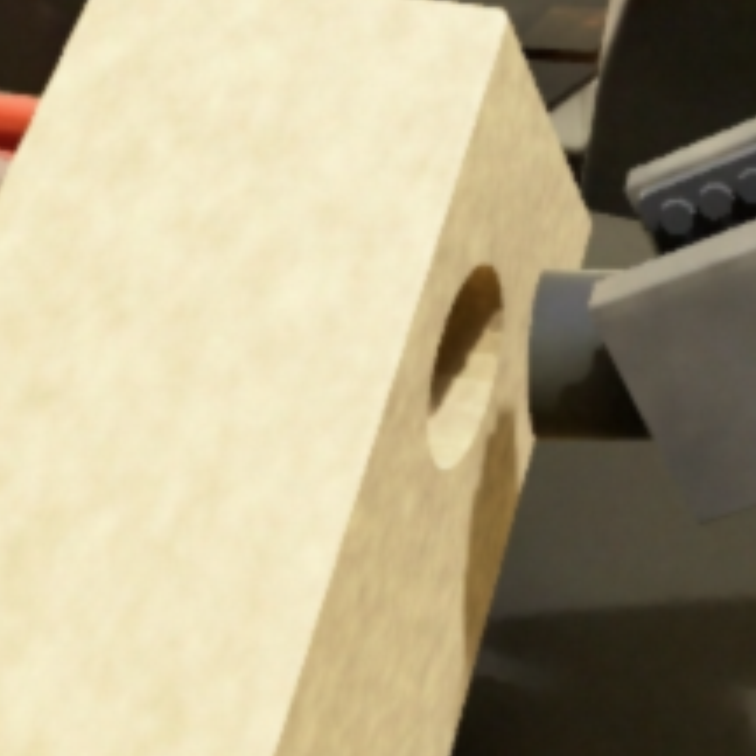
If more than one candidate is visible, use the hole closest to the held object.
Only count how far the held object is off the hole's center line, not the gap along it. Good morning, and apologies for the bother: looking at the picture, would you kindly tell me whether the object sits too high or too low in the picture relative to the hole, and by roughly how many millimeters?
Too high, by 2 mm

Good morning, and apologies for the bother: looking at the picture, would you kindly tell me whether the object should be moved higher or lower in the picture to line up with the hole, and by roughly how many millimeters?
Lower, by 2 mm

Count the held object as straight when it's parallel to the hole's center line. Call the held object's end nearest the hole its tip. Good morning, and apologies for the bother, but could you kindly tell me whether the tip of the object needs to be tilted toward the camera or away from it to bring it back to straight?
Away

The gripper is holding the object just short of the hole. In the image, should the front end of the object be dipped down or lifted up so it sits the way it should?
up

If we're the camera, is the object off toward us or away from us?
away from us
